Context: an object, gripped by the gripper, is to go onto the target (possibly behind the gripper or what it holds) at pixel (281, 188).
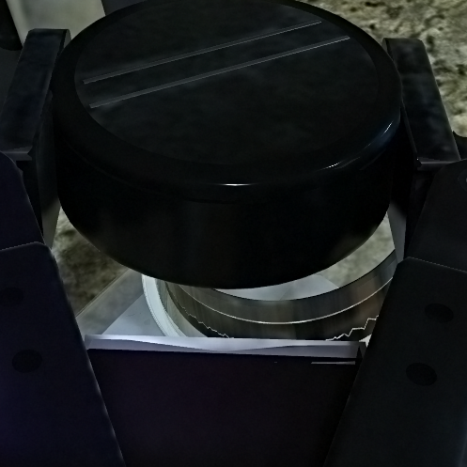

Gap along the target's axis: 10.3 mm
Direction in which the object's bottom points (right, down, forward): [-0.01, 0.87, 0.49]
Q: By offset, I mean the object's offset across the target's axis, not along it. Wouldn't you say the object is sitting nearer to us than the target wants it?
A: Yes
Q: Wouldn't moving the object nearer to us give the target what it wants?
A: No
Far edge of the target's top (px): (261, 95)
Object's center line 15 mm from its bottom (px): (225, 94)
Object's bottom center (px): (223, 169)
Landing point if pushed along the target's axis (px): (232, 211)
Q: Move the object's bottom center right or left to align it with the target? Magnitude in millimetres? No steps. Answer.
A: Right, 9.0 mm
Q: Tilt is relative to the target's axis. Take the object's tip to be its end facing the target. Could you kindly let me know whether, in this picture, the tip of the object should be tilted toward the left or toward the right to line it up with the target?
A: The tip should be tilted toward the right.
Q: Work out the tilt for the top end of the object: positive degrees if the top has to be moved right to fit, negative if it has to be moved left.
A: -10°
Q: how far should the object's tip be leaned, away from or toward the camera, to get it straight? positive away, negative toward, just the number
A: +7°
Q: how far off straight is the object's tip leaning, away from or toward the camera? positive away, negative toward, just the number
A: -7°
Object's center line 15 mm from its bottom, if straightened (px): (209, 103)
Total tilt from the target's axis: 13°
